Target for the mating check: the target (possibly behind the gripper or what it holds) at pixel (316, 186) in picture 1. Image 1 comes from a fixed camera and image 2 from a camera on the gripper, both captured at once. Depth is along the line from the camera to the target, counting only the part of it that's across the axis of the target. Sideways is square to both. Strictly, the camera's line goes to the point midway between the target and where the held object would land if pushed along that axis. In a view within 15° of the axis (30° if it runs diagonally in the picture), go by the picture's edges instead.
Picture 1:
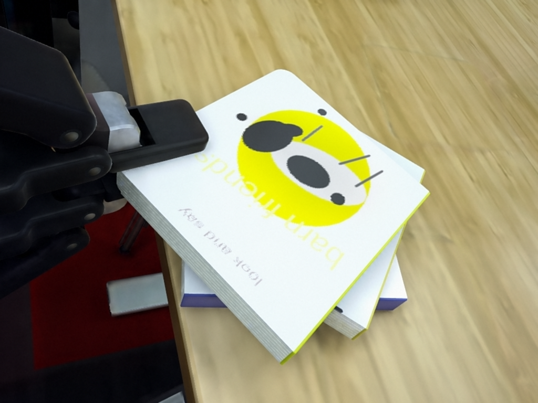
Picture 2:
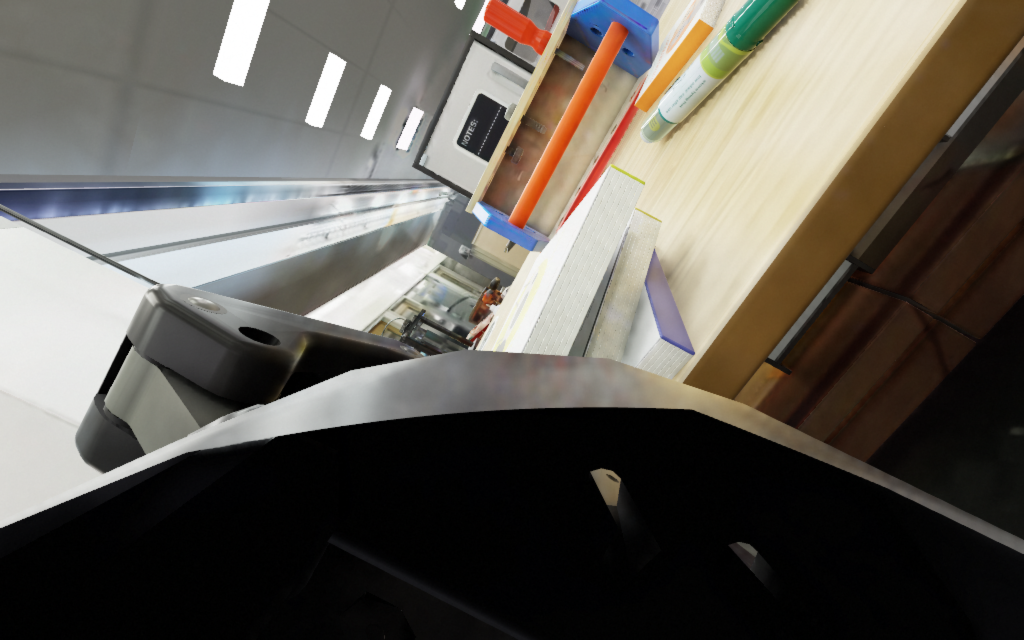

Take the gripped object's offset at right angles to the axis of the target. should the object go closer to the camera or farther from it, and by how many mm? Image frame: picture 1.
farther from the camera, 24.4 mm
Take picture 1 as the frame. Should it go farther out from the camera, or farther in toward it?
Farther out from the camera, 24.4 mm.
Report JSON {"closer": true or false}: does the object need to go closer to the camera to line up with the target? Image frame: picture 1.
{"closer": false}
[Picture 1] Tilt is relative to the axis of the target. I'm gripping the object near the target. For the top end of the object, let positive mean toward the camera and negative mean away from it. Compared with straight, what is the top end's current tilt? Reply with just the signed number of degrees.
-2
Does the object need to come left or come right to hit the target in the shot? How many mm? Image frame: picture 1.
Right, 11.5 mm
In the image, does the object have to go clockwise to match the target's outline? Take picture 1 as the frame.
No.
